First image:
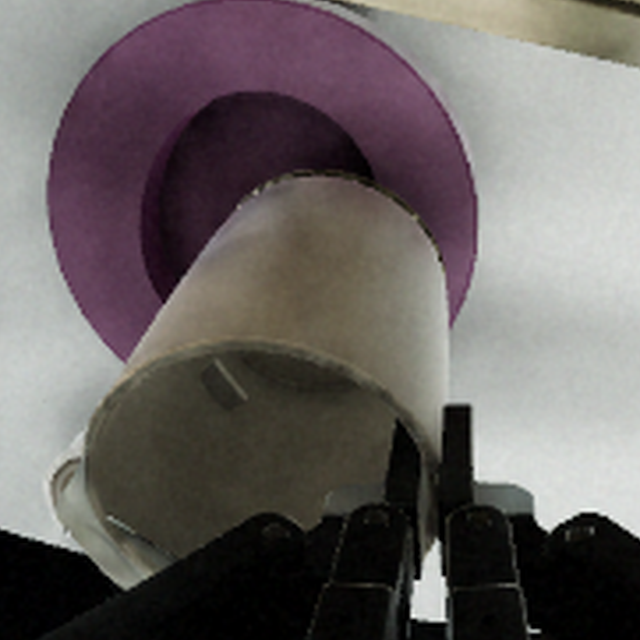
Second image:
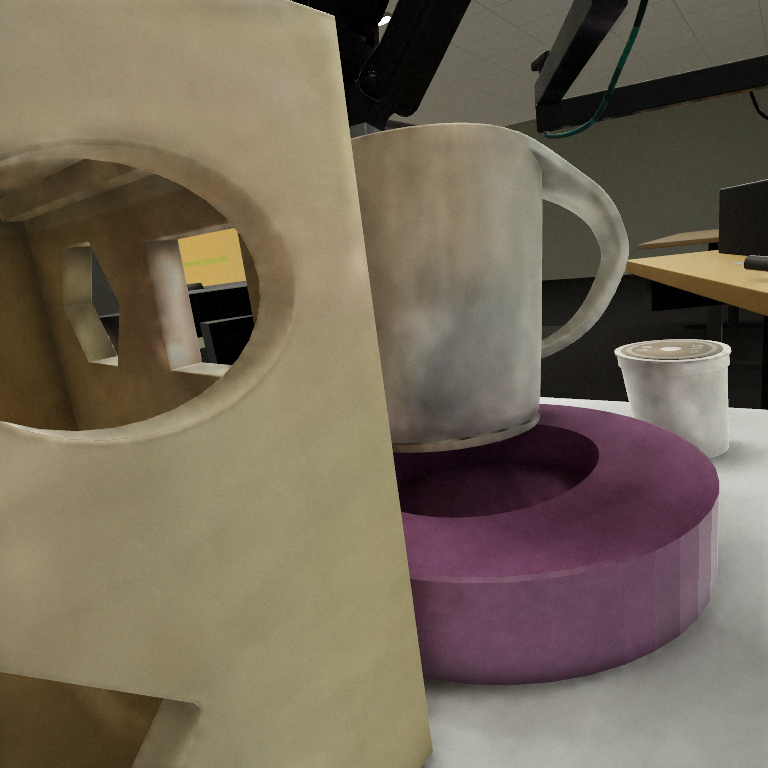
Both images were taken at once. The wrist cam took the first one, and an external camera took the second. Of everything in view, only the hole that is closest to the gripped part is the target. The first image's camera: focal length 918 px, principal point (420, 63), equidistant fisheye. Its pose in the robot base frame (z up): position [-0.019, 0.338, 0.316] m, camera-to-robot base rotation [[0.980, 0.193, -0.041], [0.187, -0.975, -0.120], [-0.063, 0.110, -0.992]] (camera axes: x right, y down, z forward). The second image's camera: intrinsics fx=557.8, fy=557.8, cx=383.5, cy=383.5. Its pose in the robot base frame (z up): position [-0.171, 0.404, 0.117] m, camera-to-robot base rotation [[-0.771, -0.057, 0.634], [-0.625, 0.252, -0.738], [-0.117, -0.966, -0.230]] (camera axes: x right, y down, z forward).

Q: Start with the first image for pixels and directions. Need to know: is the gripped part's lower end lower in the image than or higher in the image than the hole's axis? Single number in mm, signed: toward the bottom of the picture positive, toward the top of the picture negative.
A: 20

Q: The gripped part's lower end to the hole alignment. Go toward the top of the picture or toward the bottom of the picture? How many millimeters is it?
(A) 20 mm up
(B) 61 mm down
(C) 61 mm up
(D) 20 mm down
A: A

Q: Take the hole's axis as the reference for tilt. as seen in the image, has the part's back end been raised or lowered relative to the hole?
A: it's been lowered.

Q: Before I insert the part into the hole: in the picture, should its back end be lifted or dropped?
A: Lifted

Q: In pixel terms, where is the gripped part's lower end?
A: (318, 291)

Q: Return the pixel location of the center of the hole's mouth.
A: (250, 223)

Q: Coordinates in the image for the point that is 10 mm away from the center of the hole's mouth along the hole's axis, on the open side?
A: (242, 232)

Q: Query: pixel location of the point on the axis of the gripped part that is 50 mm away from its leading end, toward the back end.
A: (288, 372)

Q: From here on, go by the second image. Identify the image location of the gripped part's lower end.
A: (441, 425)

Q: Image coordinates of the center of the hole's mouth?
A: (480, 461)

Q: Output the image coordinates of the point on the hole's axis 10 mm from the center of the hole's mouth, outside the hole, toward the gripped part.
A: (478, 434)

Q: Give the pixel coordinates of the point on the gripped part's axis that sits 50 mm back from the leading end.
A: (433, 299)

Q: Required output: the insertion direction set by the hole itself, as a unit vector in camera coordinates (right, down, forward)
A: [0.12, 0.97, 0.23]

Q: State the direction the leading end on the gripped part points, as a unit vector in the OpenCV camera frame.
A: [0.08, 0.99, 0.15]

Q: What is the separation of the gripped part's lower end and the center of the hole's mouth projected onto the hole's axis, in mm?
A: 6 mm

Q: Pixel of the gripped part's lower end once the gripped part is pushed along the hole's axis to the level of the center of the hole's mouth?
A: (442, 438)

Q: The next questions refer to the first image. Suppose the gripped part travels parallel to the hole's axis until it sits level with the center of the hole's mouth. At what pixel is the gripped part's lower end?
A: (321, 285)
